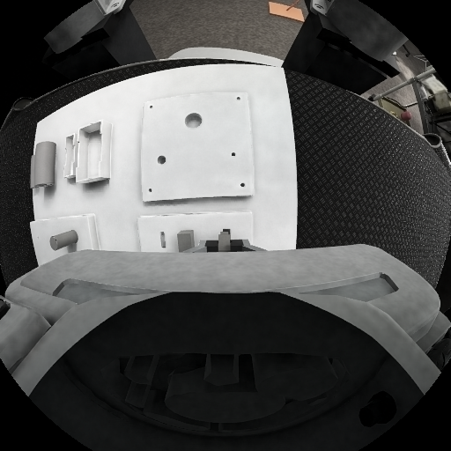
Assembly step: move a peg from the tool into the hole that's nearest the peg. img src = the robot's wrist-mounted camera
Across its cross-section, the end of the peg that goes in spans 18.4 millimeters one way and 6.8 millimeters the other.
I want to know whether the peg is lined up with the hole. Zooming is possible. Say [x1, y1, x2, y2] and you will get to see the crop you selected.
[170, 190, 270, 290]
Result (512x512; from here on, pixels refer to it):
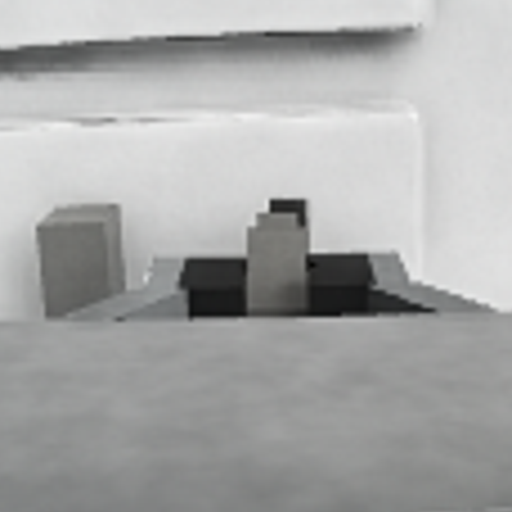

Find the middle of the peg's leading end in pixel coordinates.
(277, 262)

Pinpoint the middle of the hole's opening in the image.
(289, 249)

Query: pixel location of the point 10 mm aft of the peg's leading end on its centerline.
(277, 289)

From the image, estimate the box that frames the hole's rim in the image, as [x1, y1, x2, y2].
[267, 197, 310, 299]

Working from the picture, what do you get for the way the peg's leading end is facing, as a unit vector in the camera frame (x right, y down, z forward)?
[-0.01, -0.35, 0.94]

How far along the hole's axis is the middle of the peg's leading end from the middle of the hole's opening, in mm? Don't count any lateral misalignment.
Hard to tell when looking along the axis: roughly 13 to 32 mm. A look from the side would help.

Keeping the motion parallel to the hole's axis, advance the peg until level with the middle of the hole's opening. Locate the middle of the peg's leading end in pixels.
(276, 240)

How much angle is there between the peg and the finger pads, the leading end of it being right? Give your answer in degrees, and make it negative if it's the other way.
-0.3

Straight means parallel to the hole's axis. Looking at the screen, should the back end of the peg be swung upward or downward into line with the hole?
upward

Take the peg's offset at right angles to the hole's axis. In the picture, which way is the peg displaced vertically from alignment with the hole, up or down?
Up

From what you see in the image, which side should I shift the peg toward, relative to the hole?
The right

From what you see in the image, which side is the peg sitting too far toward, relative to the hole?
The left

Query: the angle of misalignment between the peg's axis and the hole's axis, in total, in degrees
10.5
